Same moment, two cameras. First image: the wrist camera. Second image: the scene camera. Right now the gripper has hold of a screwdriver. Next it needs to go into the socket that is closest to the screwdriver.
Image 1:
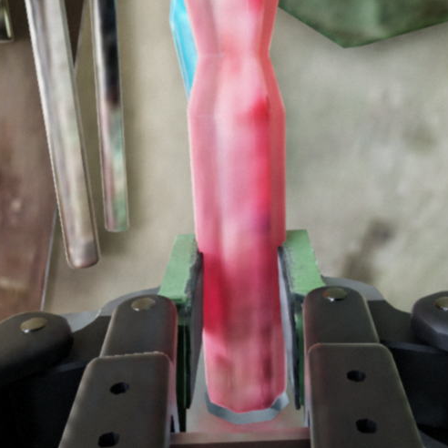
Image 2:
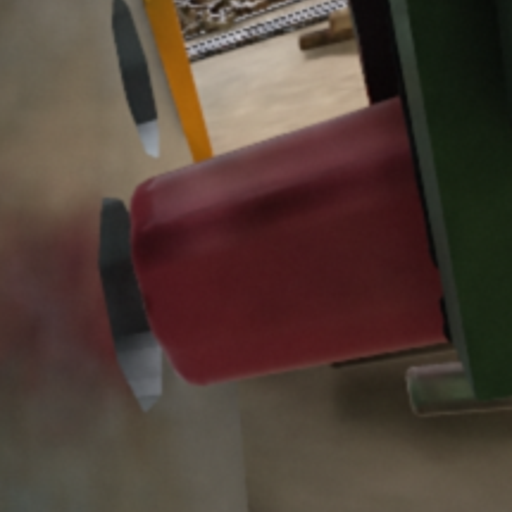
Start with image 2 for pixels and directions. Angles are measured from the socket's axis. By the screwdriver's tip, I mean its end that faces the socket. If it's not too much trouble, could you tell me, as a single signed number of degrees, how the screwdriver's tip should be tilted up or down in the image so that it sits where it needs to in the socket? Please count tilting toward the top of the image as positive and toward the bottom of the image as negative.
+4°
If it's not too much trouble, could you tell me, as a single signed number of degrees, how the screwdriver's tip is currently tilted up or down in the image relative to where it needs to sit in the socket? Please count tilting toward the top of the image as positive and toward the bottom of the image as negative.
-4°
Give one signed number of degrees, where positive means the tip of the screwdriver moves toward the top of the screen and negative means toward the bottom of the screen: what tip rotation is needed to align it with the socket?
4
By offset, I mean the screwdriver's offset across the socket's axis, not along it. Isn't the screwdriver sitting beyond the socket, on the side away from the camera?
No
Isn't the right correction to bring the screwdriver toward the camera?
No
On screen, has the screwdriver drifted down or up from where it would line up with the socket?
Up
